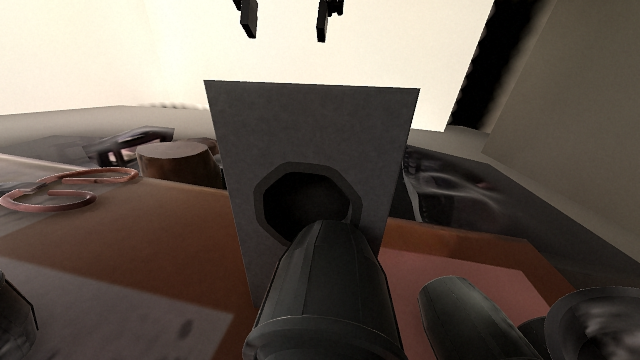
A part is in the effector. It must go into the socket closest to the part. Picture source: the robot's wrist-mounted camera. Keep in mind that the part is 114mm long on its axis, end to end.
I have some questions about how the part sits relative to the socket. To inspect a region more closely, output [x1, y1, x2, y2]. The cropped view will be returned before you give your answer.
[200, 50, 510, 360]
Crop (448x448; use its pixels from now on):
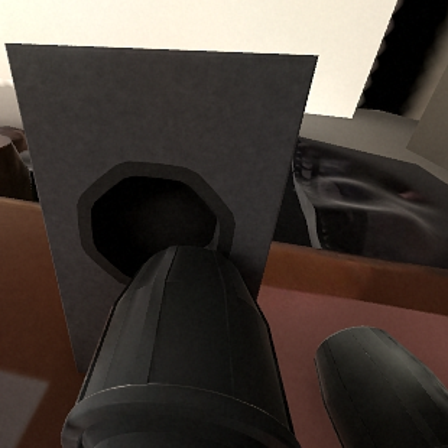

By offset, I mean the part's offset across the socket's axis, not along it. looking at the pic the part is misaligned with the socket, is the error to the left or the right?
to the right

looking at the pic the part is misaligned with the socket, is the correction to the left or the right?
to the left

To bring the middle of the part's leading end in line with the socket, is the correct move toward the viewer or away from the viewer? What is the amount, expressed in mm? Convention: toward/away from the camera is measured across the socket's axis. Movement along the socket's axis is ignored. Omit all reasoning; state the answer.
16.3 mm toward

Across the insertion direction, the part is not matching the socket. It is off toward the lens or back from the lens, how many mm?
Back from the lens, 16.3 mm.

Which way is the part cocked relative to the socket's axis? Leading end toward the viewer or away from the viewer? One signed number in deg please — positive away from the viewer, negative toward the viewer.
-1
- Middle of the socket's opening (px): (153, 235)
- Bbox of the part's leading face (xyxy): [140, 242, 241, 316]
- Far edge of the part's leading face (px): (183, 315)
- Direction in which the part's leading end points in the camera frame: [0.11, -0.46, 0.88]
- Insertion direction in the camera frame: [0.11, -0.45, 0.89]
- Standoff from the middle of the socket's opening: 1.4 mm
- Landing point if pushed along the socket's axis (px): (190, 279)
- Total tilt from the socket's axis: 1°
